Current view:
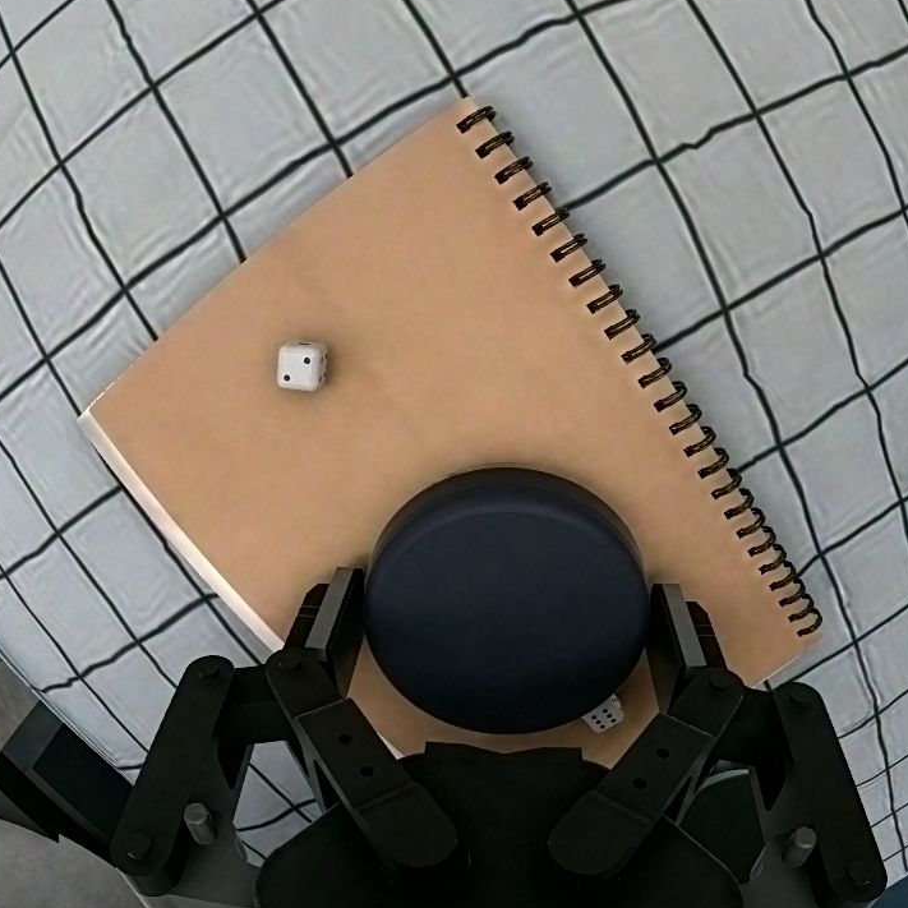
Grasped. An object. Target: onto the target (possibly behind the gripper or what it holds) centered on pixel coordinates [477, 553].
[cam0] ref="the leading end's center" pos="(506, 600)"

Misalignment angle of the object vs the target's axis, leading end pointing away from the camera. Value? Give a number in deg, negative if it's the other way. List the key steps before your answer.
If it were straight, the object would be seen about 31° from end-on
It's seen about 31° from end-on
Its back end leans 31 - 31 = 0°
=> 0

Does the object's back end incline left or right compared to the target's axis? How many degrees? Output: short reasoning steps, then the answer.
Leading end at (506, 600)
10 mm back along its center line: (506, 618)
If it were straight, that would be at (508, 618)
The difference has a component of 2.3 px left
At about 3.67 px/mm, that's 2.3 / 3.67 = 0.6 mm
Its back end leans asin(0.6 / 10) = 3° that way, so its leading end points right
=> 3° left

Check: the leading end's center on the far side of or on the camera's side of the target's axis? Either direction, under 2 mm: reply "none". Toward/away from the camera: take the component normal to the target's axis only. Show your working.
Leading end at (506, 600), target at (477, 553)
Gap along the axis ≈ 7.3 mm
Pushed straight on, it lands at (505, 587)
Its miss has a component of 35.7 px away from the camera
Scale that way ≈ 3.0 px/mm
Offset = 35.7 / 3.0 = 11.9 mm
=> Far side

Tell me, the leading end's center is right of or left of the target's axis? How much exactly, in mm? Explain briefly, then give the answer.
Leading end at (506, 600), target at (477, 553)
Gap along the axis ≈ 7.3 mm
Pushed straight on, it lands at (505, 587)
Its miss has a component of 25.0 px right
Scale that way ≈ 3.42 px/mm
Offset = 25.0 / 3.42 = 7.3 mm
=> 7.3 mm right
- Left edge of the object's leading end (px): (368, 603)
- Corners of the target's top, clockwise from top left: (73, 422), (477, 79), (833, 637), (489, 841)
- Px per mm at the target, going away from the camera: 3.1
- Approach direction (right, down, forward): [-0.10, -0.27, 0.96]
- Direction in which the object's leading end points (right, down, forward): [-0.03, -0.27, 0.96]
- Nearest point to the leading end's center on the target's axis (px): (478, 565)
